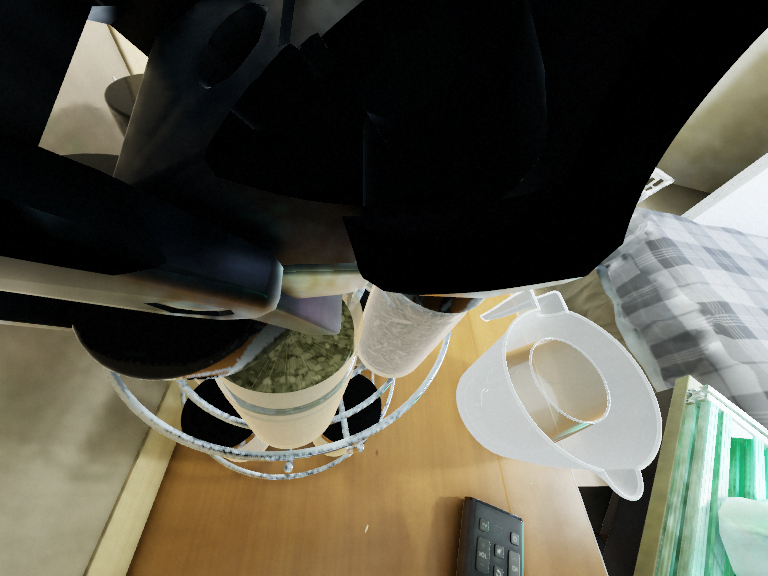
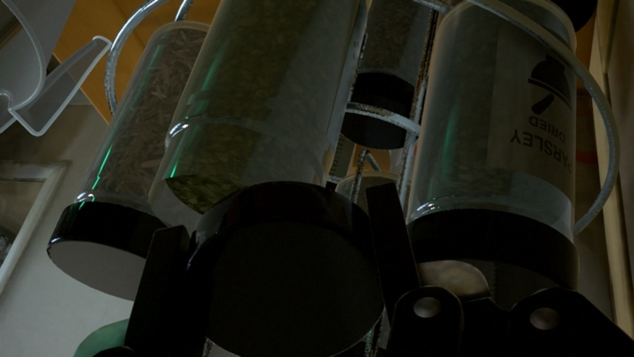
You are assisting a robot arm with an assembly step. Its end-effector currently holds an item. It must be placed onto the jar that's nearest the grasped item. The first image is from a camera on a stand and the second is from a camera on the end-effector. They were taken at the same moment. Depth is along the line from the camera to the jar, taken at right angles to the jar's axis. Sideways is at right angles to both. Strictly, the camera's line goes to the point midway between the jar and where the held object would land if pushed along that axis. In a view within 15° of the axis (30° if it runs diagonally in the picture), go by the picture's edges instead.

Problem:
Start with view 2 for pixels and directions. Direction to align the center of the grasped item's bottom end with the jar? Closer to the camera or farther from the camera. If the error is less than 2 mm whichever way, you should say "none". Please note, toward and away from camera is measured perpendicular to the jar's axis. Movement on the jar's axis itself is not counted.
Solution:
Farther
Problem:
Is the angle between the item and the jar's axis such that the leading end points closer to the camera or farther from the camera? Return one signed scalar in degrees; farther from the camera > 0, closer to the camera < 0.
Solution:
+25
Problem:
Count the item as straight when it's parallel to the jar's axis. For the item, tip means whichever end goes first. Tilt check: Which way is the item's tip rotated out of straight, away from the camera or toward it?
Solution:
The tip is rotated 25° away from the camera.
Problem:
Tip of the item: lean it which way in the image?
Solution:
Right
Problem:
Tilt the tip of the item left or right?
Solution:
Right
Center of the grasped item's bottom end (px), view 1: [219, 278]
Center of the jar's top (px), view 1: [288, 328]
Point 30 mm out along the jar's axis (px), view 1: [283, 257]
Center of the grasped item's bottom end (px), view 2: [286, 259]
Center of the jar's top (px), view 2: [236, 194]
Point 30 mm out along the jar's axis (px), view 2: [199, 306]
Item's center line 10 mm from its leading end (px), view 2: [285, 289]
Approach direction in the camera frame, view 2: [0.21, -0.83, 0.52]
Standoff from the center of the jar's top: 0.0147 m
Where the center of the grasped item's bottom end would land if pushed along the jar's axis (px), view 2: [300, 205]
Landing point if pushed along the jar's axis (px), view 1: [232, 310]
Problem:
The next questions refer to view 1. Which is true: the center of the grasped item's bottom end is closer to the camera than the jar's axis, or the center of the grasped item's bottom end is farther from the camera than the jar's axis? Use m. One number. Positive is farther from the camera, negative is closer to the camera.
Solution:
+0.0099
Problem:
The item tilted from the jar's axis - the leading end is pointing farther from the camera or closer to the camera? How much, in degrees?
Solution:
11 deg farther
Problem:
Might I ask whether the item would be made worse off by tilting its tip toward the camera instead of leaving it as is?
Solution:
No
